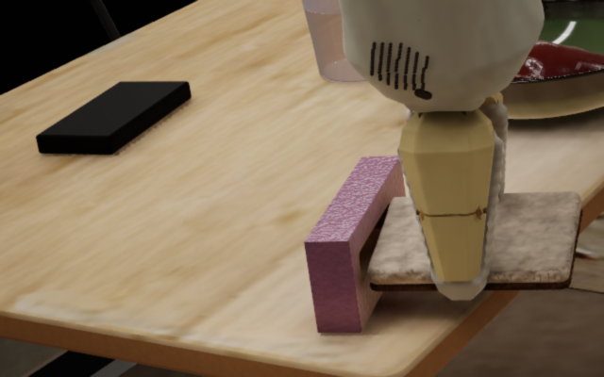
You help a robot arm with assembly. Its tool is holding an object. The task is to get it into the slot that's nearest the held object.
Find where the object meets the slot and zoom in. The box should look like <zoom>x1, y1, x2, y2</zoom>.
<zoom>284, 57, 604, 377</zoom>
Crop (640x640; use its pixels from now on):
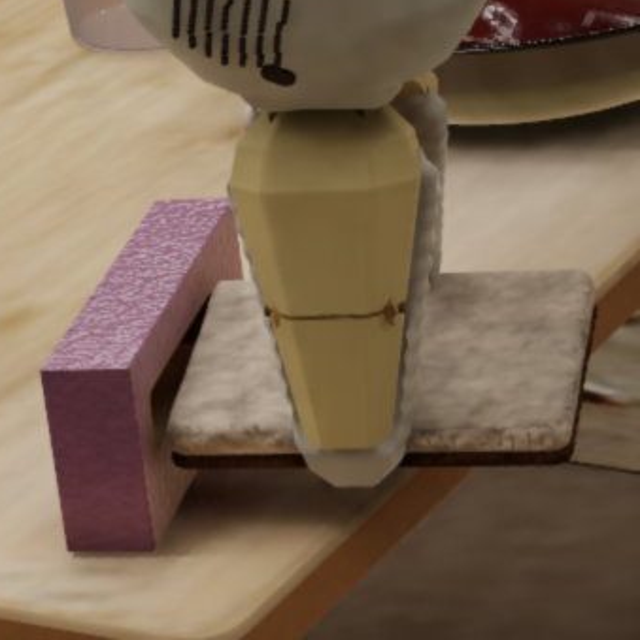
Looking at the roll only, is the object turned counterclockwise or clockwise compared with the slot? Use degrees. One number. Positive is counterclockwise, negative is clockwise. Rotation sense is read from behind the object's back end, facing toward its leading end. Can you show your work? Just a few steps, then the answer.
Across its leading end, its midline runs from (186, 352) to (194, 391)
Matched to the slot, that would run from (187, 349) to (193, 394)
So it's rolled about 12° counterclockwise
Answer: +12
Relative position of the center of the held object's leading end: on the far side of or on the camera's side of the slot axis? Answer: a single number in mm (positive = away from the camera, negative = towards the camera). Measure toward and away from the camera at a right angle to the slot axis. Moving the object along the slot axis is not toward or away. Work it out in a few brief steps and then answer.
Leading end at (190, 372), slot at (185, 366)
Gap along the axis ≈ 1.8 mm
Pushed straight in, it lands at (183, 372)
Its miss has a component of 1.9 px towards the camera
Scale that way ≈ 0.97 px/mm
Offset = 1.9 / 0.97 = 2.0 mm
Answer: -2.0
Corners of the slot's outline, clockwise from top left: (212, 286), (219, 341), (156, 452), (148, 394)
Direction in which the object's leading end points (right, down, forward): [-0.95, 0.03, 0.30]
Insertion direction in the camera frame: [-0.95, 0.03, 0.31]
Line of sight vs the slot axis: 75 deg
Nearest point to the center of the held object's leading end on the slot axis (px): (191, 366)
